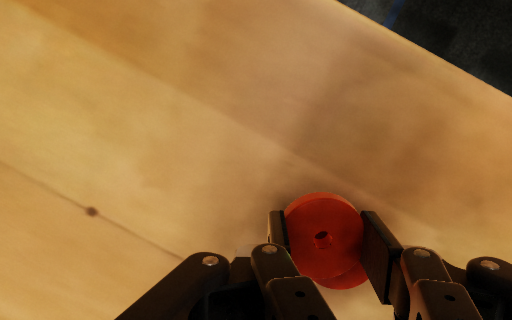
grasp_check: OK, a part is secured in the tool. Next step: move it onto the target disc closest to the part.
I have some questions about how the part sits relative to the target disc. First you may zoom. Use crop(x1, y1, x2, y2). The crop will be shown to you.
crop(190, 60, 430, 300)
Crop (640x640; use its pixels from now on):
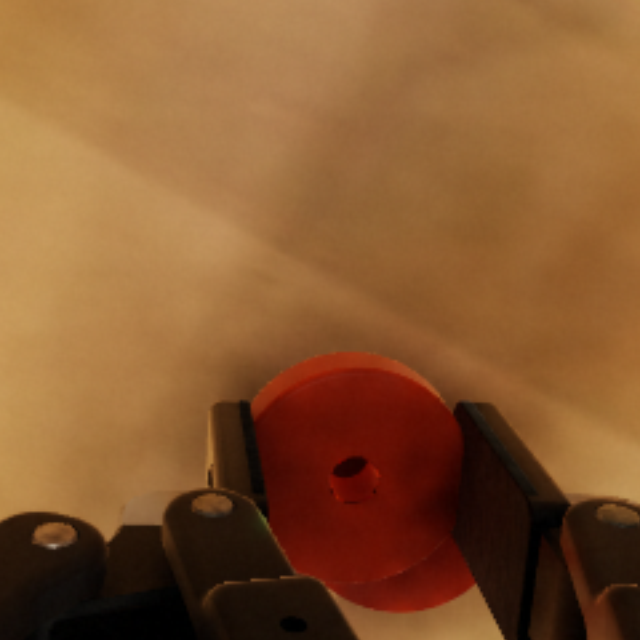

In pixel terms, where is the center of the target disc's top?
[398, 518]

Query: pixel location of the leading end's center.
[344, 456]

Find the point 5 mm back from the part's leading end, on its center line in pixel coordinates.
[349, 468]

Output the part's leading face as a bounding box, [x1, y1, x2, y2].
[233, 350, 456, 556]

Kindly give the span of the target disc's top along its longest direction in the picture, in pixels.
217

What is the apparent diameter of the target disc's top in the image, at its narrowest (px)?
197

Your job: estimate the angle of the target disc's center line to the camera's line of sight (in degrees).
27

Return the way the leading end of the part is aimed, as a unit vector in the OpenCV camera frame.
[0.00, -0.24, 0.97]

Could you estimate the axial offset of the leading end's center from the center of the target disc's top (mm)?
5

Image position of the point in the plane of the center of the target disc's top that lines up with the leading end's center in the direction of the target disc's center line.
[342, 443]

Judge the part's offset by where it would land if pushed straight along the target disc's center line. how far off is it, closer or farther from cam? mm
closer, 15 mm

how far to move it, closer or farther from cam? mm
farther, 15 mm

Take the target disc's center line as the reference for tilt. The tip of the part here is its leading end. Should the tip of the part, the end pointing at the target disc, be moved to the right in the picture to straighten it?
Yes

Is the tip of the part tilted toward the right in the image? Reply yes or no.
no

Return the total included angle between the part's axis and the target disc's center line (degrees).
6
